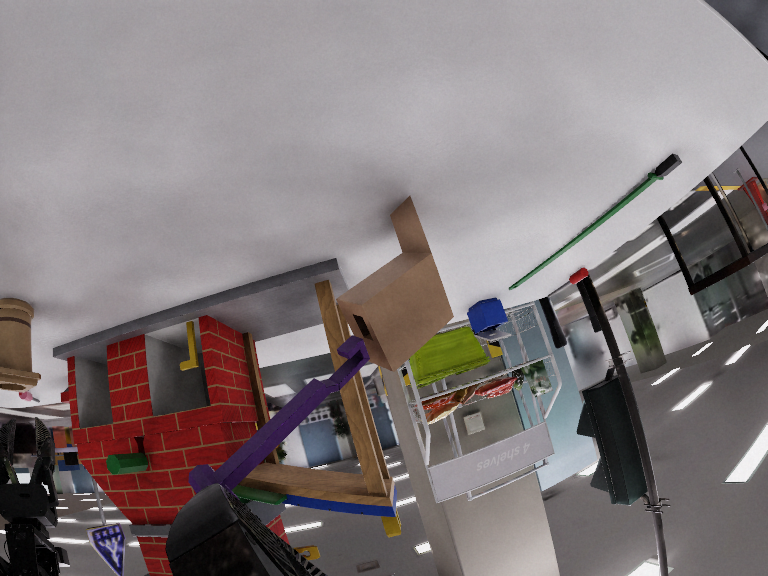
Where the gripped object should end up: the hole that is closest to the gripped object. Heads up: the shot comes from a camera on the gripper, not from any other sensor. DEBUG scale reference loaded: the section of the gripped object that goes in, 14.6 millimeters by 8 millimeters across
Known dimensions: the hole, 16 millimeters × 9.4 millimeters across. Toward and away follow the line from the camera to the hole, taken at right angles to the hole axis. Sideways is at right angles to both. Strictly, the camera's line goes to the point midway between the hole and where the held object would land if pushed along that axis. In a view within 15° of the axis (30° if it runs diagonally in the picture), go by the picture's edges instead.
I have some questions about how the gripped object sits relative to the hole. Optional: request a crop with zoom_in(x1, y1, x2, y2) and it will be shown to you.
zoom_in(240, 290, 400, 450)
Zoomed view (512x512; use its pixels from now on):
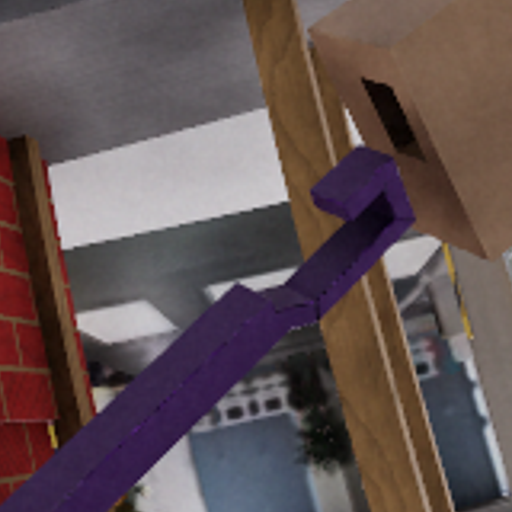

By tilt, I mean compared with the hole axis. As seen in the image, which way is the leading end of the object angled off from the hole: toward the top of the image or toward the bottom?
top

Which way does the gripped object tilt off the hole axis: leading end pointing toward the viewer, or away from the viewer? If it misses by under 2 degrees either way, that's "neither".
Away

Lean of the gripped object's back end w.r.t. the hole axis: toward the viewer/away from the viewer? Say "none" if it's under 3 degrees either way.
Toward

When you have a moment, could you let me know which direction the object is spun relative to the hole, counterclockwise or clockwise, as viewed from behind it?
Clockwise

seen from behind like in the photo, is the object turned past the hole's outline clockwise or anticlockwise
clockwise

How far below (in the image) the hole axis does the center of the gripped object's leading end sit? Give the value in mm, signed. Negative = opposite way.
7.5

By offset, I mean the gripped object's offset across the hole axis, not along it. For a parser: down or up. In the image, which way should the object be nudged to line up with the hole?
up

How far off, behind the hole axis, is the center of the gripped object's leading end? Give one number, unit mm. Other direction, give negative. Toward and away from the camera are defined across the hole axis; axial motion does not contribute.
-2.8

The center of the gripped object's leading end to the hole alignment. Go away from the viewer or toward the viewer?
Away

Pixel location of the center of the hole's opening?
[393, 120]

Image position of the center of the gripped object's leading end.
[388, 182]

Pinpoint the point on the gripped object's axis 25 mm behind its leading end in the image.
[285, 283]

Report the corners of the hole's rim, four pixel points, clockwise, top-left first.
[359, 77], [390, 85], [428, 163], [396, 152]

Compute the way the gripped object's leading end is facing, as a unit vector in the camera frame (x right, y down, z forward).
[0.60, -0.55, 0.59]

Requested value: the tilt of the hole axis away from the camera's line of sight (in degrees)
67.3

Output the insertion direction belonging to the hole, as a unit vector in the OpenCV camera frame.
[0.70, -0.52, 0.49]

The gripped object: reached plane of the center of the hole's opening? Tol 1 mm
No

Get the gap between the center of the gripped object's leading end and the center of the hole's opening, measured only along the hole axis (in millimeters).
8.8

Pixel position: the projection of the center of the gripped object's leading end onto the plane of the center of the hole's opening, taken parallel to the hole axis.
[426, 150]

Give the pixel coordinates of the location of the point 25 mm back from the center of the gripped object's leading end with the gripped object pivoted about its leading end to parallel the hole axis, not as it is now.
[271, 275]

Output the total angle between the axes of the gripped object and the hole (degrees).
8.3
